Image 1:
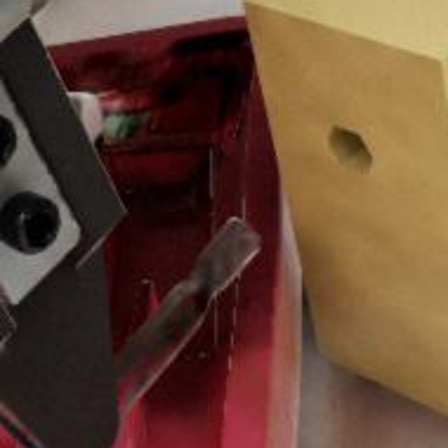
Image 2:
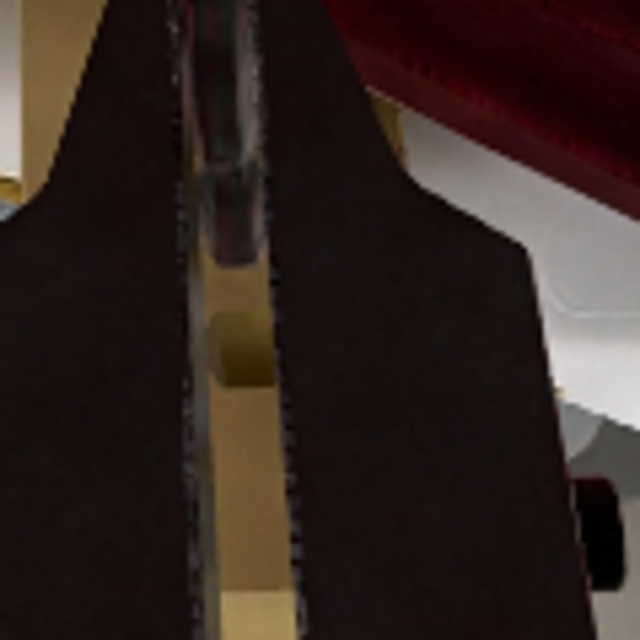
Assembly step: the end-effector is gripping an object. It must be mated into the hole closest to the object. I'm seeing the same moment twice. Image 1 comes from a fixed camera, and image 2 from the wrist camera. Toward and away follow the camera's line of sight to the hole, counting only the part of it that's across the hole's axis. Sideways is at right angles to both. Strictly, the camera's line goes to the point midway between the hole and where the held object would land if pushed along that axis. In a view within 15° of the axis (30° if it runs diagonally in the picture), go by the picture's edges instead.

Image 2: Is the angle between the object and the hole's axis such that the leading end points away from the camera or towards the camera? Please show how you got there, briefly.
Leading end at [235, 246]
20 mm back along its center line: [223, 39]
If it were straight, that would be at [221, 102]
The difference has a component of 67.6 px away from the camera
At about 14.07 px/mm, that's 67.6 / 14.07 = 4.8 mm
Its rear end leans asin(4.8 / 20) = 14° that way, so its leading end points towards the camera
Final answer: Towards
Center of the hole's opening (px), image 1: [350, 150]
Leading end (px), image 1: [248, 230]
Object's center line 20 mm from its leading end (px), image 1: [135, 361]
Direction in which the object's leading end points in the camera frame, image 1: [0.63, -0.69, 0.36]
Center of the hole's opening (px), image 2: [245, 348]
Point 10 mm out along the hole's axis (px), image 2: [239, 290]
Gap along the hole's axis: 18.0 mm
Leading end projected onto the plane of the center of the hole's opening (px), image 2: [246, 354]
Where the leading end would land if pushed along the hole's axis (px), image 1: [349, 147]
